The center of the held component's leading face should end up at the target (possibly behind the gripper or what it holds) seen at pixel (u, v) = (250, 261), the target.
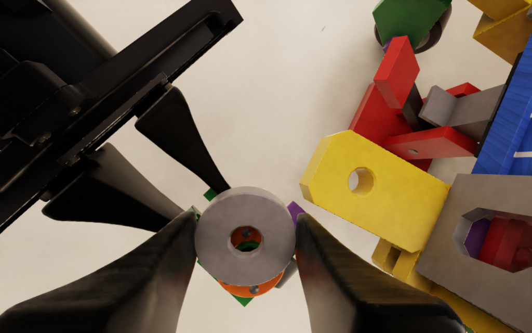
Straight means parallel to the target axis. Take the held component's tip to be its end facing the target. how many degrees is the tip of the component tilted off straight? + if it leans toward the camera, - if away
+11.7°
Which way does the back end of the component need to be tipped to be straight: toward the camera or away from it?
The back end needs to be tipped toward the camera.
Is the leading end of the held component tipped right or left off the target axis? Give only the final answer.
Right
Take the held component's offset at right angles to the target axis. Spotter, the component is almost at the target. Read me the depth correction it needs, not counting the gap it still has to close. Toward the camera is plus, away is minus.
-19 mm
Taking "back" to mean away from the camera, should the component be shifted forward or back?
back
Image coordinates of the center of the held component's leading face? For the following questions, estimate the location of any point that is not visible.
(246, 231)
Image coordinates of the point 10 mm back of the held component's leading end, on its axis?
(245, 241)
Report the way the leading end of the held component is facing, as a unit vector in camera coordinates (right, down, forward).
[-0.06, -0.21, 0.98]
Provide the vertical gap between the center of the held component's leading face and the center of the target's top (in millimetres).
9
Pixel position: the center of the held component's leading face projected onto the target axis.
(251, 268)
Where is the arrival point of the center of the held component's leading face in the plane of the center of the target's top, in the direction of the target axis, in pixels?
(245, 226)
